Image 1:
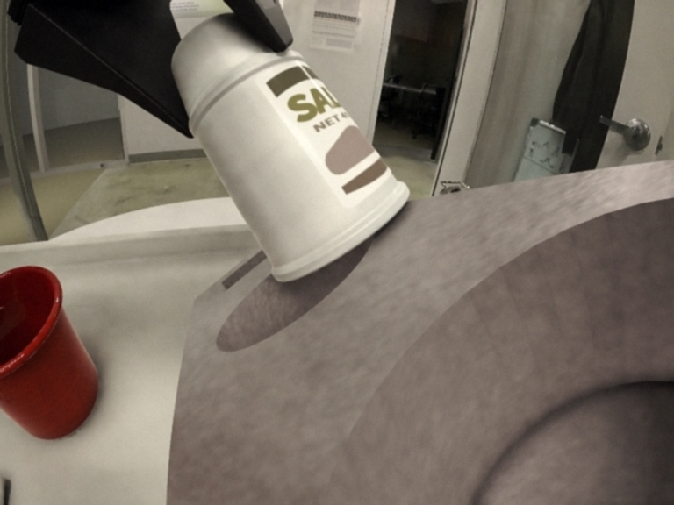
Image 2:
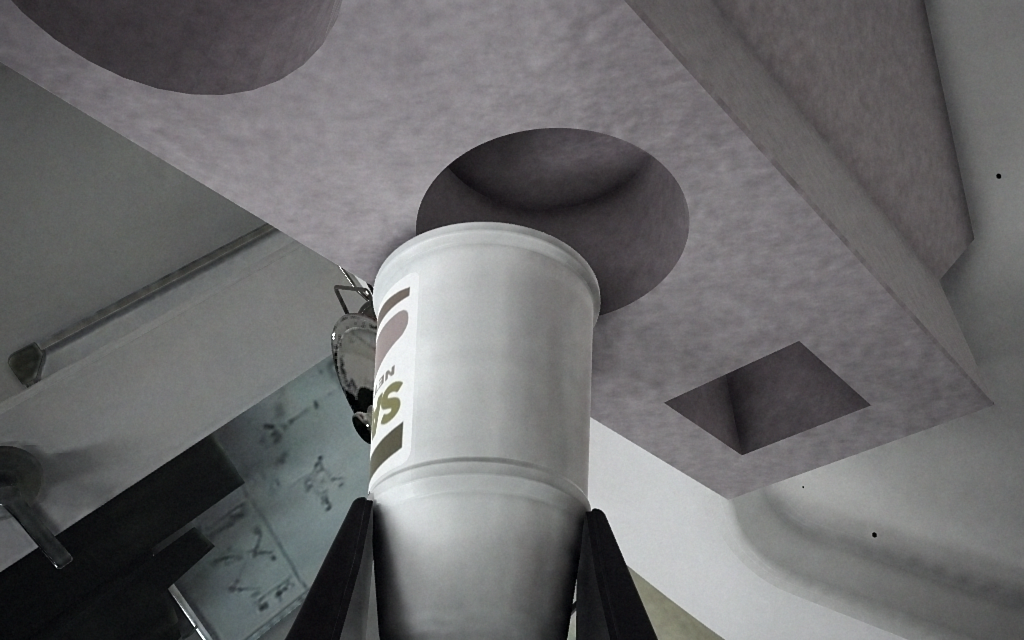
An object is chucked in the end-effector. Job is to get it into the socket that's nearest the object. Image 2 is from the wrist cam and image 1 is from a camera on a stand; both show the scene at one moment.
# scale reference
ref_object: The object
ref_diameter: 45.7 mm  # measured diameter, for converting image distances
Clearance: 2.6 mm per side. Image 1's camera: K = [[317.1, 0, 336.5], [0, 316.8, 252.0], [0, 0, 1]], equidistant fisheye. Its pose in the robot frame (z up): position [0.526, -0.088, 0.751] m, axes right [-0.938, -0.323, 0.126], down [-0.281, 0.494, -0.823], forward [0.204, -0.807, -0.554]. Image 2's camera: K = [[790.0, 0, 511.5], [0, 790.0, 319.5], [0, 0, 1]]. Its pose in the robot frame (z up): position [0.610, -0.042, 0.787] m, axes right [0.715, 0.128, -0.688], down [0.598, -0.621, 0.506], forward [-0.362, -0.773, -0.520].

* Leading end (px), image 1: (341, 232)
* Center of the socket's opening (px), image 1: (290, 282)
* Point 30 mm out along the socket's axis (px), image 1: (220, 188)
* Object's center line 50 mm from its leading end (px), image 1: (243, 91)
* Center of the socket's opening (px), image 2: (551, 238)
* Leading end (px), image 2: (487, 299)
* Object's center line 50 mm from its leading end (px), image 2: (480, 534)
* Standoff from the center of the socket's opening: 0.8 mm
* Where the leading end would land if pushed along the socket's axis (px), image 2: (487, 296)
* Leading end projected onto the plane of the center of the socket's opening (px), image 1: (342, 234)
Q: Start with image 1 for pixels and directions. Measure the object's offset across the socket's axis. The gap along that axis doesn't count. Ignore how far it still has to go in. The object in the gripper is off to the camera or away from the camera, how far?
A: Away from the camera, 8.6 mm.
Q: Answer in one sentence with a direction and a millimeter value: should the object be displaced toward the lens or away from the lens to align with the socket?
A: It should be displaced 8.6 mm toward the lens.
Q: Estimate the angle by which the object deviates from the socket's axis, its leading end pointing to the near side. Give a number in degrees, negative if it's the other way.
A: 1
